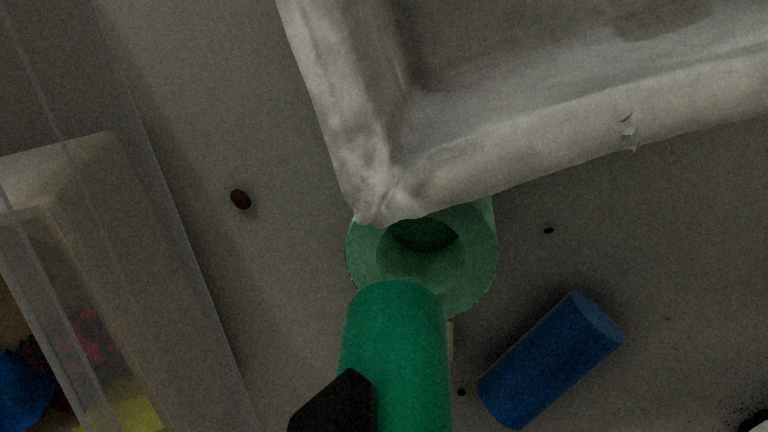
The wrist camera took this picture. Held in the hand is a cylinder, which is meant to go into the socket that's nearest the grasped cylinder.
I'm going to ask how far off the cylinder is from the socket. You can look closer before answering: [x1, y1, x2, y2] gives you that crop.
[240, 132, 540, 432]
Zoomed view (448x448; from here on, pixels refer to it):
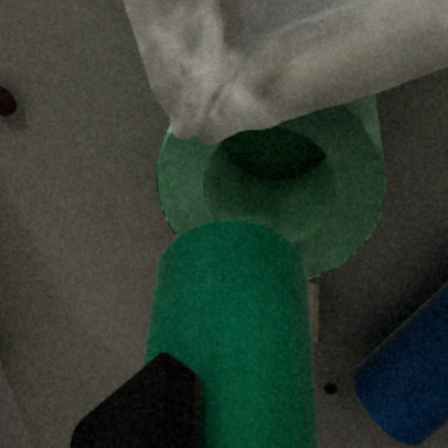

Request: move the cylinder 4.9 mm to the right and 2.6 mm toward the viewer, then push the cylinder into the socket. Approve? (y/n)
No. Tilt the cylinder's back end 5° to the left and 7° toward the viewer, pivoting on its leading end. Then make that move, and slide it straight in.
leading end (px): [232, 279]
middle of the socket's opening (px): [269, 187]
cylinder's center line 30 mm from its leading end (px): [228, 400]
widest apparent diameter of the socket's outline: 134 px
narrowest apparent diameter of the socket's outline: 118 px
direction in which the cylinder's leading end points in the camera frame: [0.04, -0.51, 0.86]
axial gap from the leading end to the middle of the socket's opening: 34.4 mm
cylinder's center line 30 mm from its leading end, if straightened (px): [215, 382]
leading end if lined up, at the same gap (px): [259, 271]
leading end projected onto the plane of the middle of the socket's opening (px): [246, 194]
